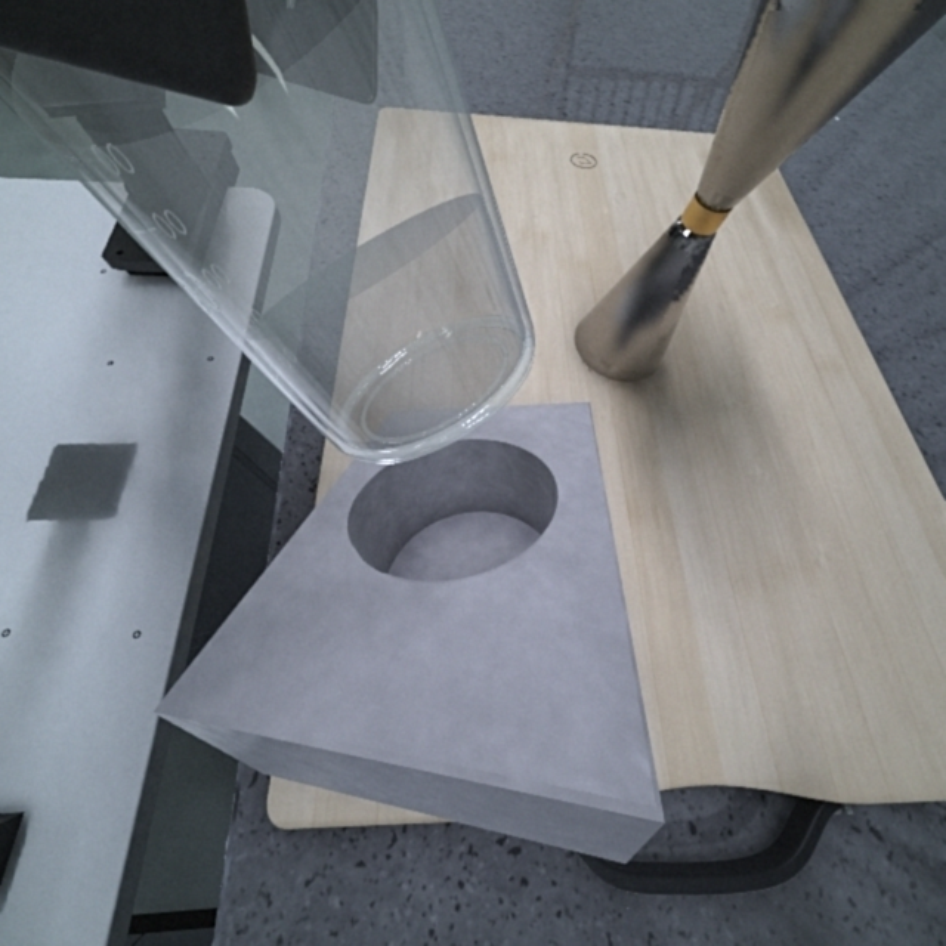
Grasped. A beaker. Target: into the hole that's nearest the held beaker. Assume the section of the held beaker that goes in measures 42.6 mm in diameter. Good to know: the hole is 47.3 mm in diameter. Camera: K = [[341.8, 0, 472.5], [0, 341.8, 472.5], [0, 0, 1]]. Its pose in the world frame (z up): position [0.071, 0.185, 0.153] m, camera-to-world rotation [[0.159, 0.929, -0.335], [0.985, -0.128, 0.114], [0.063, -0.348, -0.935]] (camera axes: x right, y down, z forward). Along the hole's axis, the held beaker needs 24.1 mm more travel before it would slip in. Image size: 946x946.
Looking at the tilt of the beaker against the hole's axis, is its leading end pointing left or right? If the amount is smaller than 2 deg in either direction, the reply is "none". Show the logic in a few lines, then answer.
Leading end at (433, 387)
30 mm back along its center line: (330, 211)
If it were straight, that would be at (389, 190)
The difference has a component of 61.5 px left
At about 7.2 px/mm, that's 61.5 / 7.2 = 8.5 mm
Its back end leans asin(8.5 / 30) = 16° that way, so its leading end points right
Answer: Right
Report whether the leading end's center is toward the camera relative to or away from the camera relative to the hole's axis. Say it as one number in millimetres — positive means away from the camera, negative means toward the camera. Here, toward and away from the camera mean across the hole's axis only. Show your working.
Leading end at (433, 387), hole at (451, 493)
Gap along the axis ≈ 24.1 mm
Pushed straight in, it lands at (454, 483)
Its miss has a component of 8.8 px away from the camera
Scale that way ≈ 2.64 px/mm
Offset = 8.8 / 2.64 = 3.3 mm
Answer: 3.3
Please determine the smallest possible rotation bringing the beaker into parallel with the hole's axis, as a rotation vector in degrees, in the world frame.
[-13, -7, -10]
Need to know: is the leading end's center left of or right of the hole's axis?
Right
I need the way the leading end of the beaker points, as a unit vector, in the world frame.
[0.43, 0.38, -0.82]
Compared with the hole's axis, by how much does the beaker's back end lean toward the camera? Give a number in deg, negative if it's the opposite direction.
6
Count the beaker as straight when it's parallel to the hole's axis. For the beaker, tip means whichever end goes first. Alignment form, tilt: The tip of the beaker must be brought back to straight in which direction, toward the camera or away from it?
The tip must be brought back 6° toward the camera.
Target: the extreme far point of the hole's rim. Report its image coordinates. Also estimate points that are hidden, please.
(440, 442)
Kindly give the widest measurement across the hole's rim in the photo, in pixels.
215
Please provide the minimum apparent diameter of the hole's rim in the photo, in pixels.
137
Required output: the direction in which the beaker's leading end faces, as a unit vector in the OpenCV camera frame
[0.39, 0.64, 0.67]
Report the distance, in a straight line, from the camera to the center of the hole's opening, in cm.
7.8 cm
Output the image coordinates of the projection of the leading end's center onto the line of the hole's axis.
(428, 395)
